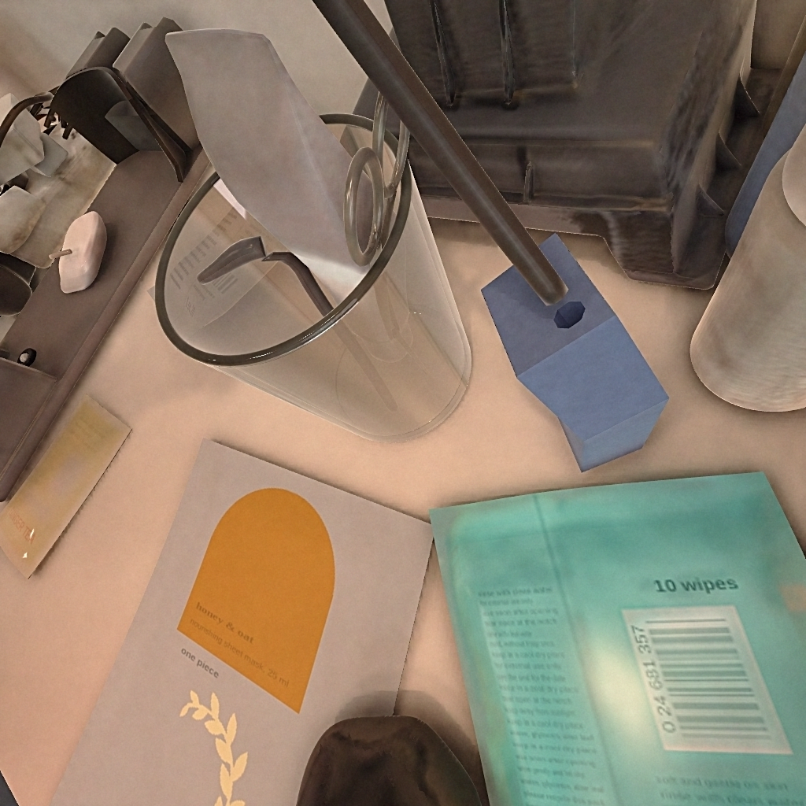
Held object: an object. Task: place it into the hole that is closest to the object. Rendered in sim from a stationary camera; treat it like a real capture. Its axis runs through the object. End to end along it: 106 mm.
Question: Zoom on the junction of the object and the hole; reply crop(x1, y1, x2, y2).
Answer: crop(430, 180, 650, 400)
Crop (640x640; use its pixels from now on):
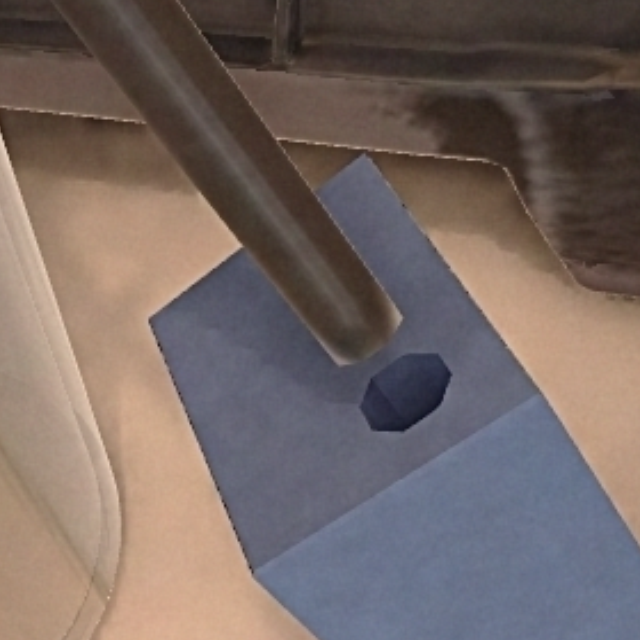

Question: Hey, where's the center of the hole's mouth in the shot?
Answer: [404, 392]

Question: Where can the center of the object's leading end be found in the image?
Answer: [366, 336]

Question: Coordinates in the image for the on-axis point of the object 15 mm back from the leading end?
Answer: [246, 165]

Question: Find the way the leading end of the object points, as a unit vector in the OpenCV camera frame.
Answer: [0.67, 0.58, 0.46]

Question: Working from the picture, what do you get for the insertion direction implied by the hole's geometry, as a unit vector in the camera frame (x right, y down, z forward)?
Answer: [0.67, 0.44, 0.60]

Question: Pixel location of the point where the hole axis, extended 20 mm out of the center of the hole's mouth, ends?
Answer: [268, 213]

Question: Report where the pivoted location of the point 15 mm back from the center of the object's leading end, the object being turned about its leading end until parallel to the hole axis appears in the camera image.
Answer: [255, 188]

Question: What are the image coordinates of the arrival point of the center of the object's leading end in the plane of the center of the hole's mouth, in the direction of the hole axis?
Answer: [417, 404]

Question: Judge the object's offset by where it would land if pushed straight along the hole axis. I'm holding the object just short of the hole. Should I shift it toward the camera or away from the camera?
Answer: I should shift it away from the camera.

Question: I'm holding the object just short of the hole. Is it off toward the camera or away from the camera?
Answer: It's off toward the camera.

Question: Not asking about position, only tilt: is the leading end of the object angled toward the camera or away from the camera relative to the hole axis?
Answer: toward

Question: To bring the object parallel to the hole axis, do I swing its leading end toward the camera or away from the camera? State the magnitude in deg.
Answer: away, 12 deg
